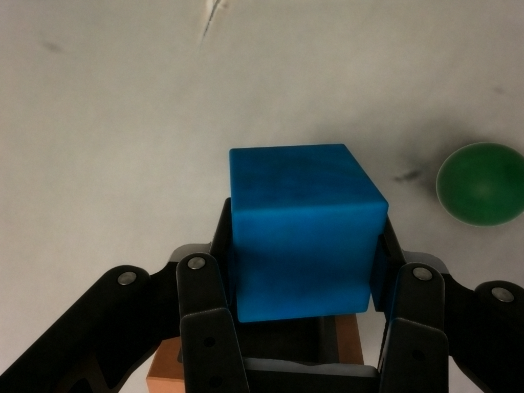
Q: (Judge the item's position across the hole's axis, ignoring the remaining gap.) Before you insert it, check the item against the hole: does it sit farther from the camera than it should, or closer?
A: Farther

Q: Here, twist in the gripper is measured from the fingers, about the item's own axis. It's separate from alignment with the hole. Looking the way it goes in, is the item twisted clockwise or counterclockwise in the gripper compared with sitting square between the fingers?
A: It's twisted counterclockwise in the gripper.

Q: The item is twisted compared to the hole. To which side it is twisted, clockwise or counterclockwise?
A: Counterclockwise

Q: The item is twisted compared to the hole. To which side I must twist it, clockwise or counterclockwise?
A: Clockwise

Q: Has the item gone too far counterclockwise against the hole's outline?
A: Yes

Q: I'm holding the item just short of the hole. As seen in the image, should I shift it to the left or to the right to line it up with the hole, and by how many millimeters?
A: To the left, 12.3 mm

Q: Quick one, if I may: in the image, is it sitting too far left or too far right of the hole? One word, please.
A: right

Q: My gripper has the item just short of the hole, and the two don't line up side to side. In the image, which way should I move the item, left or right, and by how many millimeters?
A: Left, 12.3 mm
